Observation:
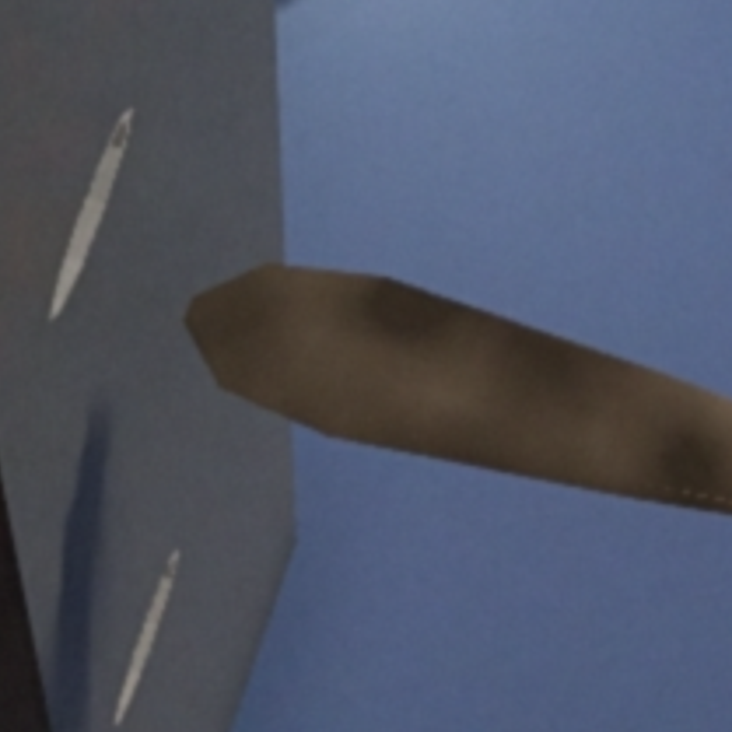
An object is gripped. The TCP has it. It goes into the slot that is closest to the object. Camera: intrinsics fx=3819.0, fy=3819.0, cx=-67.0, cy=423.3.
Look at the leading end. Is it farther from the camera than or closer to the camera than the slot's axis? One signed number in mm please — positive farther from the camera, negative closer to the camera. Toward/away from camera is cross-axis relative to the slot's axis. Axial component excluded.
7.1
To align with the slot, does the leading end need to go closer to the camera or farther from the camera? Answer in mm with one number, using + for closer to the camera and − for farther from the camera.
7.1
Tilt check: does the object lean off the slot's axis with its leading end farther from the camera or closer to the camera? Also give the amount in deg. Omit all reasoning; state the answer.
Farther, 1 degree
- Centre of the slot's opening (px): (91, 213)
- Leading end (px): (188, 309)
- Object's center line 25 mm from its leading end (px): (666, 439)
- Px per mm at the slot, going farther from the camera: 4.3
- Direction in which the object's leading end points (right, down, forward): [-0.93, -0.26, 0.25]
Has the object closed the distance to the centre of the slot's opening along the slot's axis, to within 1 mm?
No
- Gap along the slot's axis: 4.6 mm
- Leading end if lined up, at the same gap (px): (180, 236)
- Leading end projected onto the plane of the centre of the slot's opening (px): (102, 286)
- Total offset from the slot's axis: 7.9 mm
